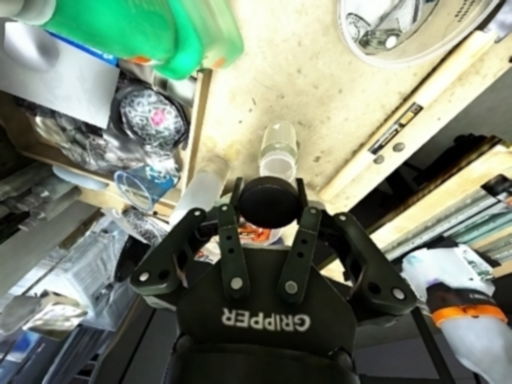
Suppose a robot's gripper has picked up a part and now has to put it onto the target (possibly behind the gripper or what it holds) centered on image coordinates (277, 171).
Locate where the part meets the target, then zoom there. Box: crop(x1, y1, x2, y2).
crop(190, 100, 330, 240)
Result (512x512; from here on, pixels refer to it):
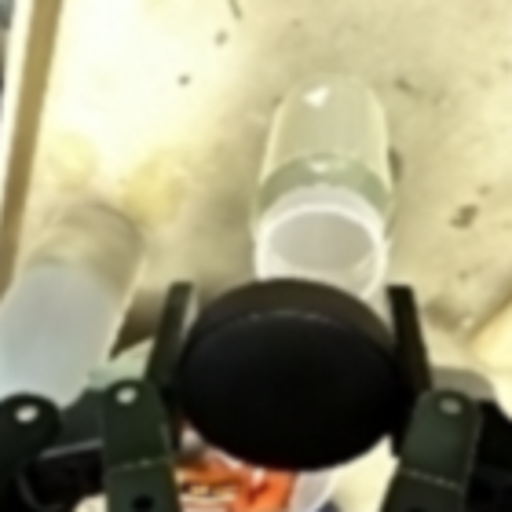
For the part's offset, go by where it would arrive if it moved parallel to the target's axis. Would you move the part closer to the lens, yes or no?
No
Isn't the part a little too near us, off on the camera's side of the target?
Yes
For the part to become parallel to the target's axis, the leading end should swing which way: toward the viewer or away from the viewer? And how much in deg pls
1 degree toward
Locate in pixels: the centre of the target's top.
[319, 262]
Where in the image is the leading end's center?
[289, 366]
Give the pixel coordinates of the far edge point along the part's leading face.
[284, 439]
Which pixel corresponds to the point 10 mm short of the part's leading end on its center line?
[286, 396]
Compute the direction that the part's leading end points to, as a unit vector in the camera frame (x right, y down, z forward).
[0.11, -0.63, 0.77]
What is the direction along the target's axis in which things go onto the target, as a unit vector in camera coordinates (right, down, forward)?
[0.12, -0.64, 0.76]
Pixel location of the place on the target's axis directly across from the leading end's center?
[310, 400]
